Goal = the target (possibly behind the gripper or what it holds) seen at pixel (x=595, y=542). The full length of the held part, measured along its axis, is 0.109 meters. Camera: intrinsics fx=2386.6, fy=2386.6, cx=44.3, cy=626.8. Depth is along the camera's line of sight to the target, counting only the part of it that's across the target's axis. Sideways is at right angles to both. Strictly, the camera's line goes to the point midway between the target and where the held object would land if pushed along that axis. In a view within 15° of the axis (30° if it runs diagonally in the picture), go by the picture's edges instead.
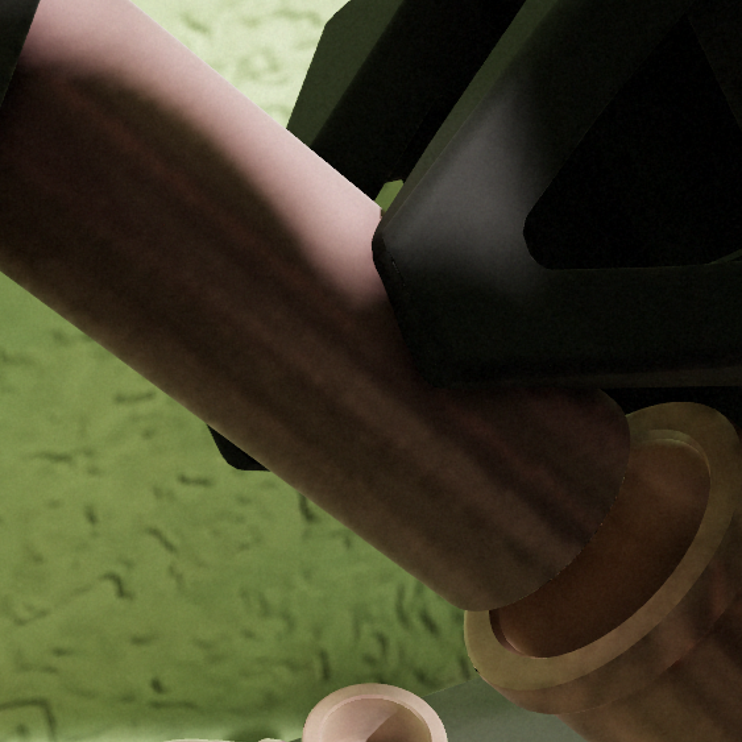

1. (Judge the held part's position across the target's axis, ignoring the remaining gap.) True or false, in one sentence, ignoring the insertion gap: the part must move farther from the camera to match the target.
True, it must move farther from the camera.
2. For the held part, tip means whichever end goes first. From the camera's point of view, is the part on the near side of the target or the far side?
The near side.
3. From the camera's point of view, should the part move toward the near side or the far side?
Toward the far side.
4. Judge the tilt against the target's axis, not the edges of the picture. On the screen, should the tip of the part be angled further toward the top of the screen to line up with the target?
No
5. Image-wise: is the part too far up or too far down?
Too far down
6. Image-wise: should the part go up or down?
Up
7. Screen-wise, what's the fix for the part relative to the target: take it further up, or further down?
Take it further up on the screen.
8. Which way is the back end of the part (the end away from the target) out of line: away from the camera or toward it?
Toward it
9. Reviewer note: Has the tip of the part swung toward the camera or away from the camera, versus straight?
The tip has swung 2° away from the camera.
